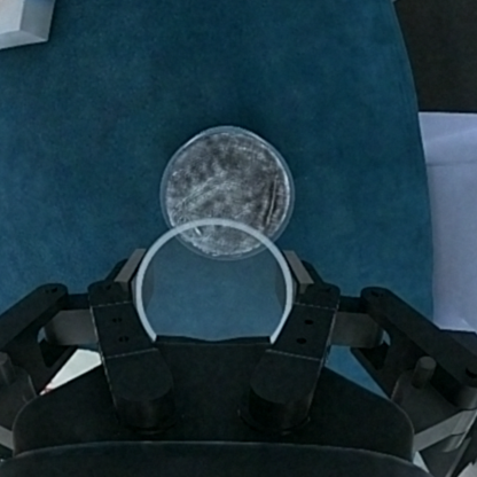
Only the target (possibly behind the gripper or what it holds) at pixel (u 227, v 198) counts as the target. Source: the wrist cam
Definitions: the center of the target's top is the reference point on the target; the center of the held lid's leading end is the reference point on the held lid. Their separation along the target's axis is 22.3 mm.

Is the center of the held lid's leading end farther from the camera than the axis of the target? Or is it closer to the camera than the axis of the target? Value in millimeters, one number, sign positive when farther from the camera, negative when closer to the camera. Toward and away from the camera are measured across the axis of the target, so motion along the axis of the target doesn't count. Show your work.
Leading end at (214, 292), target at (227, 198)
Gap along the axis ≈ 22.3 mm
Pushed straight on, it lands at (215, 268)
Its miss has a component of 70.6 px farther from the camera
Scale that way ≈ 2.16 px/mm
Offset = 70.6 / 2.16 = 32.7 mm
Answer: +32.7
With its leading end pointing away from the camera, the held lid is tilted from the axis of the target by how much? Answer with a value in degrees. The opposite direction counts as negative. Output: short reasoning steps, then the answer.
If it were straight, the held lid would be seen about 30° from end-on
It's seen about 15° from end-on
Its tail end leans 30 - 15 = 15° closer to the camera, so its leading end points farther from the camera
Answer: +15
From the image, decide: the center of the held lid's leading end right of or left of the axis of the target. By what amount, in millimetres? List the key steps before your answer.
Leading end at (214, 292), target at (227, 198)
Gap along the axis ≈ 22.3 mm
Pushed straight on, it lands at (215, 268)
Its miss has a component of 10.1 px left
Scale that way ≈ 2.31 px/mm
Offset = 10.1 / 2.31 = 4.4 mm
Answer: left, 4.4 mm
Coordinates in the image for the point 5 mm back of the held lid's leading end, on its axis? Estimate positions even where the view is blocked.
(214, 296)
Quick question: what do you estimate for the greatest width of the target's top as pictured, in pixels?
136 px
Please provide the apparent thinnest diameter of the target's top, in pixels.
131 px
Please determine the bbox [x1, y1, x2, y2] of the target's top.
[160, 129, 294, 260]
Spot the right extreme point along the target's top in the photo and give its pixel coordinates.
(295, 199)
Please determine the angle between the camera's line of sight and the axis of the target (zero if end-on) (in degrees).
14 degrees
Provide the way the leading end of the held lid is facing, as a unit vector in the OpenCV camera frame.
[-0.04, 0.06, 1.00]
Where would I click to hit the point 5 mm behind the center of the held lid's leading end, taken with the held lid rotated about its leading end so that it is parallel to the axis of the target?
(213, 299)
